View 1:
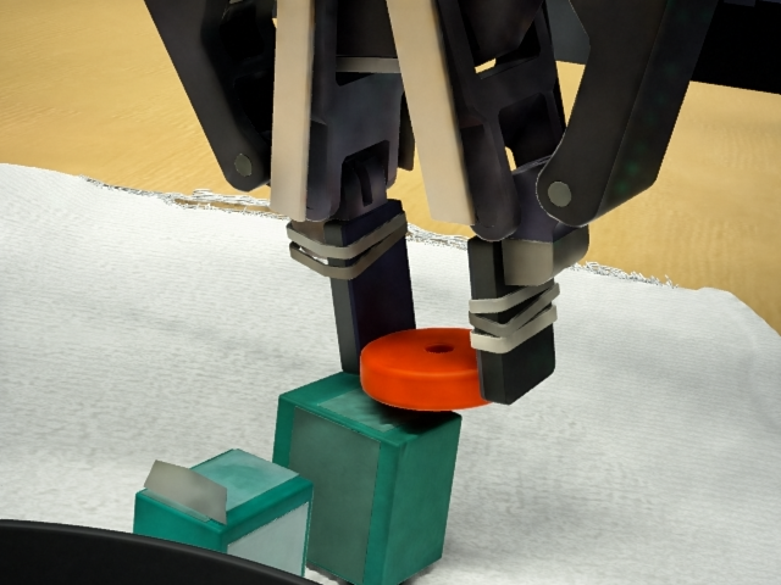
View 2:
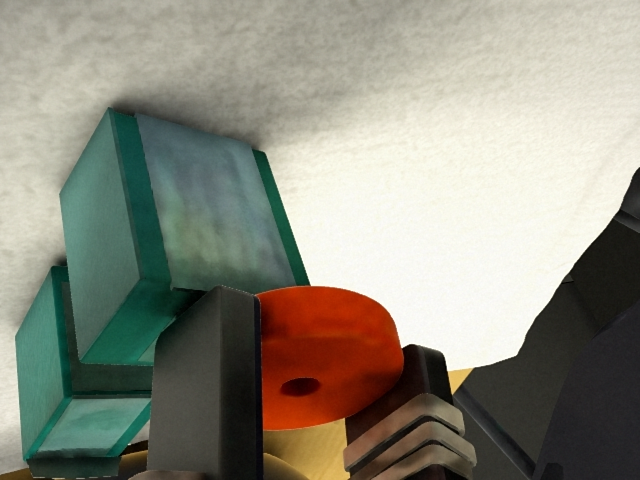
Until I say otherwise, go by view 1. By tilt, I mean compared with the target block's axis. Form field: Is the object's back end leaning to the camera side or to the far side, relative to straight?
The back end leans 3° to the far side.

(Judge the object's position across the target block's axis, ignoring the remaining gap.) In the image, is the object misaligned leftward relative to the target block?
No

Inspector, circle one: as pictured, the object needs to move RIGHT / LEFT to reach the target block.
Left

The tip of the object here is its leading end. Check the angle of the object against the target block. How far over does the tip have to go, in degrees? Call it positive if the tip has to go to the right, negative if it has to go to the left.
-8°

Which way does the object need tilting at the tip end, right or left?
Left

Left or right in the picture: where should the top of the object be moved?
Right
